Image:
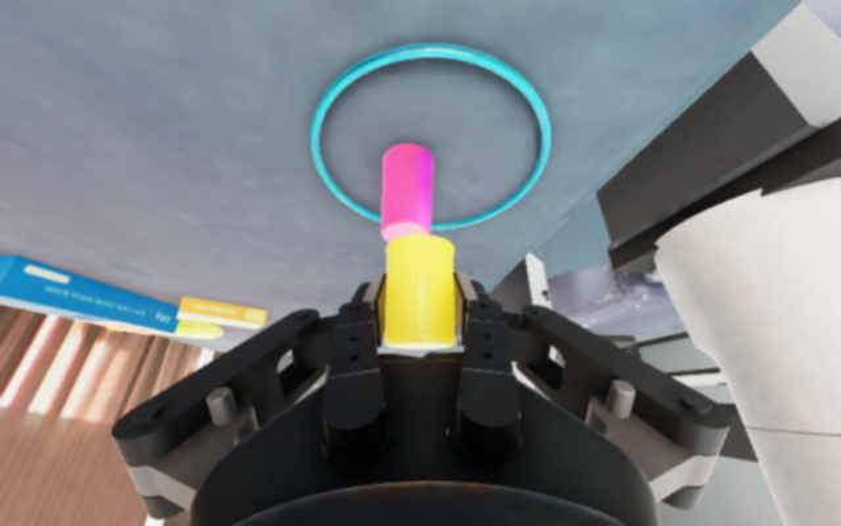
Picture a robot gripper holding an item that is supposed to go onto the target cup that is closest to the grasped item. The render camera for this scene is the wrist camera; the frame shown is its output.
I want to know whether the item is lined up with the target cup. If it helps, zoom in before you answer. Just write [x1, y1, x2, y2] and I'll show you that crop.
[330, 170, 540, 380]
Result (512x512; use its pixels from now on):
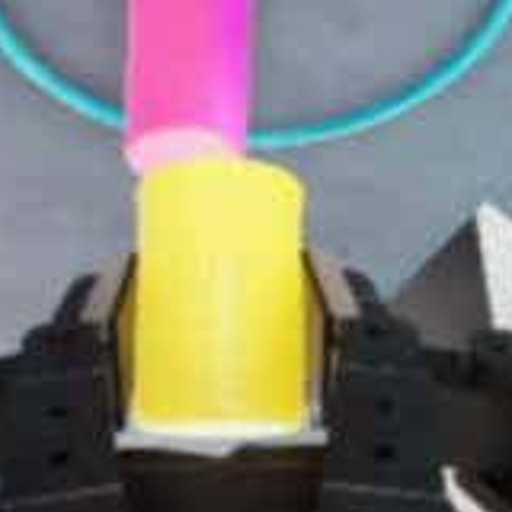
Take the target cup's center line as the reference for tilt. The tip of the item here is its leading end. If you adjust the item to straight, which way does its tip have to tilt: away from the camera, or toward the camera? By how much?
Away from the camera, 4 degrees
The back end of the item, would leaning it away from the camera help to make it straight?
No
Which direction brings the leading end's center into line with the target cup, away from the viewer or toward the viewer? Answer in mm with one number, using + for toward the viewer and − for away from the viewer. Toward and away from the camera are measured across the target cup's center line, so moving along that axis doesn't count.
-1.9
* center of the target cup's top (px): [184, 161]
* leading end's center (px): [219, 194]
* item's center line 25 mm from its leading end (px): [219, 302]
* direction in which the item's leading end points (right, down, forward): [0.00, -0.93, 0.36]
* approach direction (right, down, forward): [0.01, -0.91, 0.42]
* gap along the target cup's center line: 9.4 mm
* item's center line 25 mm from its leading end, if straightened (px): [218, 299]
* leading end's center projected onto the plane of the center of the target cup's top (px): [220, 158]
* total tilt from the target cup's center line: 4°
